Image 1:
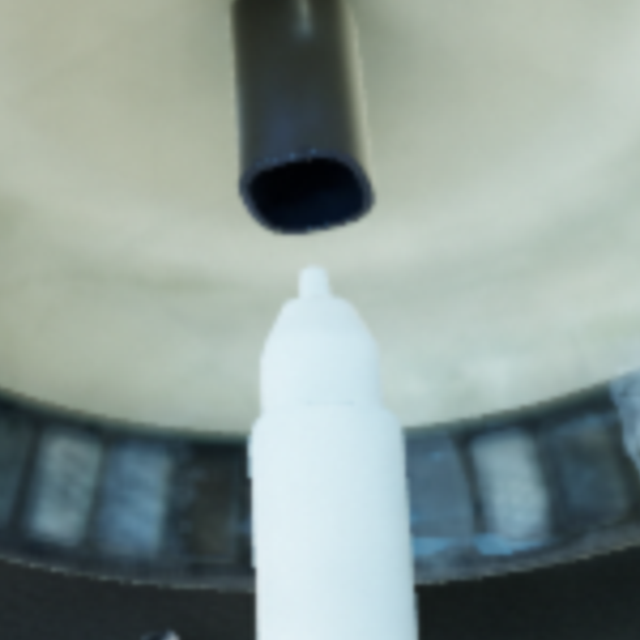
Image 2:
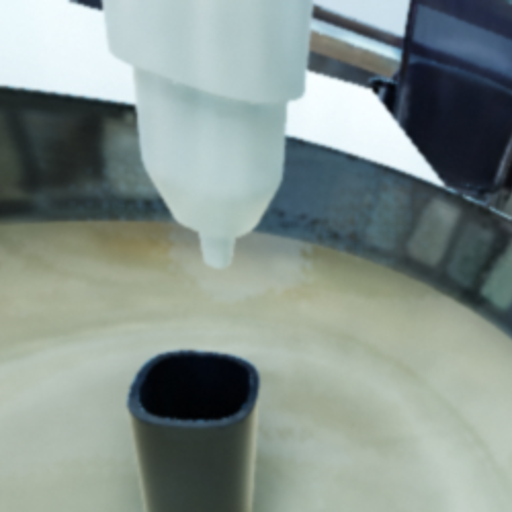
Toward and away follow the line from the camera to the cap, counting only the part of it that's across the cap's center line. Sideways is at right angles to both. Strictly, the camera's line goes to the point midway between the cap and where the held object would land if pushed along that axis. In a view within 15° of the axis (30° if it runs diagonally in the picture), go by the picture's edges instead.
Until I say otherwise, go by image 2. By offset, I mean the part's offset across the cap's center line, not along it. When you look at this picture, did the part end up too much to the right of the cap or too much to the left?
right
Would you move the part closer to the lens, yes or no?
Yes
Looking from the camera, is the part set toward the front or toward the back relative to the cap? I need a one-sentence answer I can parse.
It is set toward the back.
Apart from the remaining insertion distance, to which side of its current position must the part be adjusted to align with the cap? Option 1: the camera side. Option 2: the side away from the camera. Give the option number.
1
